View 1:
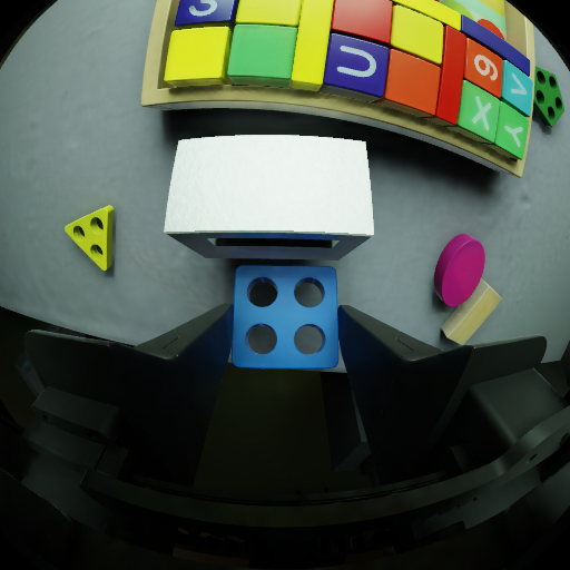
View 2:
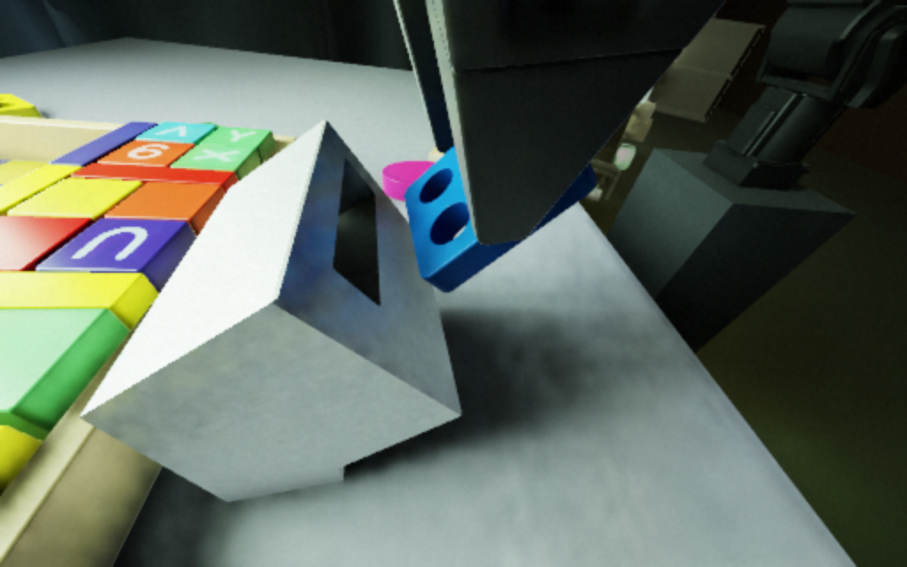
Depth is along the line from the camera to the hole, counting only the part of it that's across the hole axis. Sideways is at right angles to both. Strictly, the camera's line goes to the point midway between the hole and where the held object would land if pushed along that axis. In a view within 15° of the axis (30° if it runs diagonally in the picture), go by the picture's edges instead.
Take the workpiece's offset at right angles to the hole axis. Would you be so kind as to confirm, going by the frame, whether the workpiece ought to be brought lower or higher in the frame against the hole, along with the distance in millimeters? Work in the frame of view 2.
Higher, 12.2 mm
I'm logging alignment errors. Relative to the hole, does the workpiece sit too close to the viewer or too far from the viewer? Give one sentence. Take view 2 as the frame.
It sits too far from the viewer.
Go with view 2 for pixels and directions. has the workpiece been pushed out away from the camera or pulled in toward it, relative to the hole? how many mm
pushed out away from the camera, 13.5 mm
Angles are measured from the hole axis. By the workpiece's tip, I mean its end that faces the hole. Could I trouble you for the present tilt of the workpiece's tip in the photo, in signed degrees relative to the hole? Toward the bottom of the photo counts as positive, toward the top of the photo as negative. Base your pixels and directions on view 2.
+9.0°
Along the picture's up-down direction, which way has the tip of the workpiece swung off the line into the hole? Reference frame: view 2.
Downward
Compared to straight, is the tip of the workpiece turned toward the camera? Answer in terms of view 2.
No
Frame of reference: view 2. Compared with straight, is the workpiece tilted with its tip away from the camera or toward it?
It's tilted with its tip away from the camera.
